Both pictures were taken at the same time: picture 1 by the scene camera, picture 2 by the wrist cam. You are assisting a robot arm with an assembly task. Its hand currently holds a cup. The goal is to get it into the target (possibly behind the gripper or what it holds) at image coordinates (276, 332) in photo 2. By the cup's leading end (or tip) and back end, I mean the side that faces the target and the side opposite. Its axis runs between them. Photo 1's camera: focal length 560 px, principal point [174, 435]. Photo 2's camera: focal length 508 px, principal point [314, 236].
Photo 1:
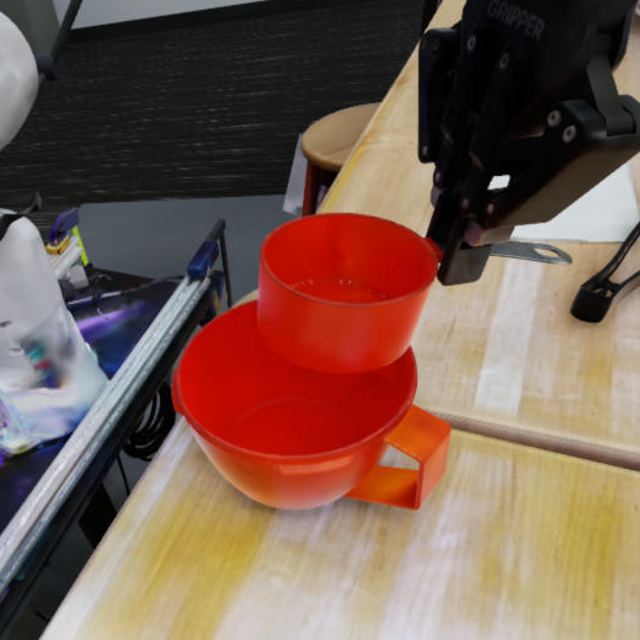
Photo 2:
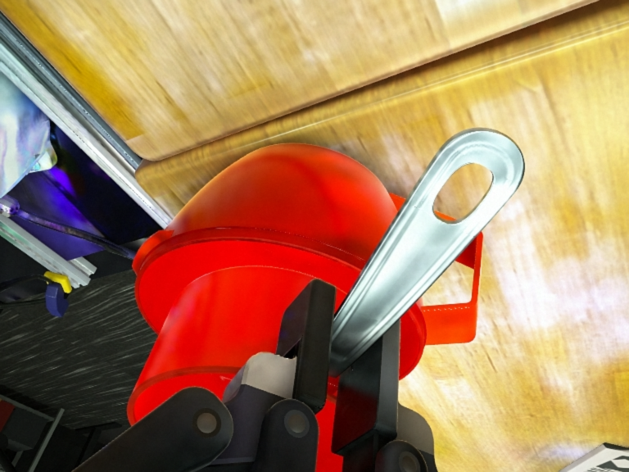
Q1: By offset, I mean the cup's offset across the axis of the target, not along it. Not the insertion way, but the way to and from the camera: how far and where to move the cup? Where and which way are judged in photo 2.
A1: 27.8 mm farther from the camera
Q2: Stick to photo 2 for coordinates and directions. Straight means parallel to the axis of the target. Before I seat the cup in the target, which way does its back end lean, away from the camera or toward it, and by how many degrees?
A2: Toward the camera, by 7 degrees.
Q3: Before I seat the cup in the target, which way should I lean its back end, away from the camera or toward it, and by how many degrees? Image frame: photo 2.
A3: Away from the camera, by 7 degrees.
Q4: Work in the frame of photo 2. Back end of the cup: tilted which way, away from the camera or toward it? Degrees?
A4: Toward the camera, 7°
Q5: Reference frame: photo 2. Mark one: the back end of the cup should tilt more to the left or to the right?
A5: left
